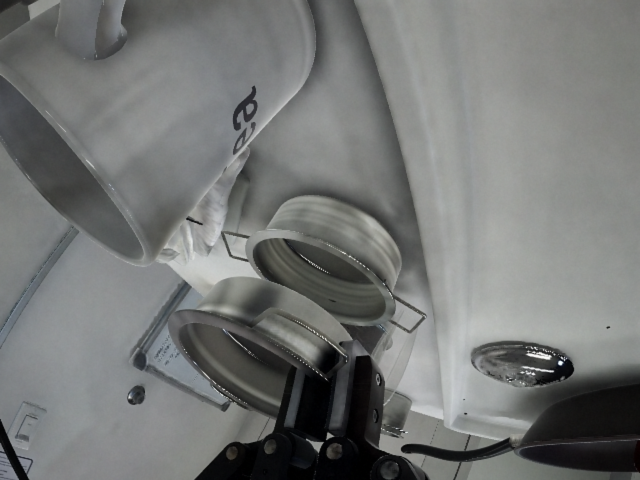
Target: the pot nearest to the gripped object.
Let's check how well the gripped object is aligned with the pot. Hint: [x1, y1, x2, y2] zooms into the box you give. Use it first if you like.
[130, 170, 420, 460]
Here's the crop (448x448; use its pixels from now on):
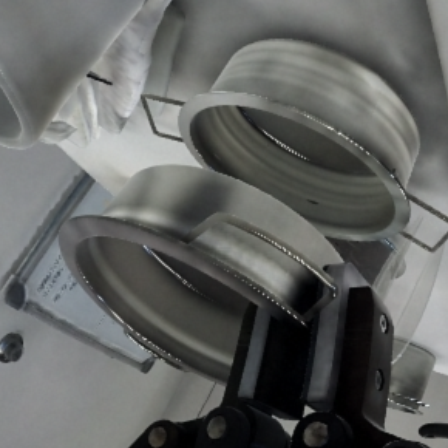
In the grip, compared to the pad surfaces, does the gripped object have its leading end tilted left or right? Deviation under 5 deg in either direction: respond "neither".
right
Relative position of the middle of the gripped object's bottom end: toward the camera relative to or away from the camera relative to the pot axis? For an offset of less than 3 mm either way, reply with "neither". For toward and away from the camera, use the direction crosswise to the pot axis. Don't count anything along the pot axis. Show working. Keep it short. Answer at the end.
Leading end at [233, 255], pot at [287, 179]
Gap along the axis ≈ 40.0 mm
Pushed straight in, it lands at [283, 159]
Its miss has a component of 16.4 px toward the camera
Scale that way ≈ 1.1 px/mm
Offset = 16.4 / 1.1 = 14.9 mm
So: toward
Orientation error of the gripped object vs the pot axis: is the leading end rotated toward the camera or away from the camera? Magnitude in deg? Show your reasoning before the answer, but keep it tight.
If it were straight, the gripped object would be seen about 77° from end-on
It's seen about 62° from end-on
Its rear end leans 77 - 62 = 15° toward the camera, so its leading end points away from the camera
So: away, 15 deg
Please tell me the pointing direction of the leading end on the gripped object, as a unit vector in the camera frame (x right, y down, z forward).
[0.37, -0.60, 0.71]
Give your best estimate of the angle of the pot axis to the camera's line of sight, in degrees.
67 deg
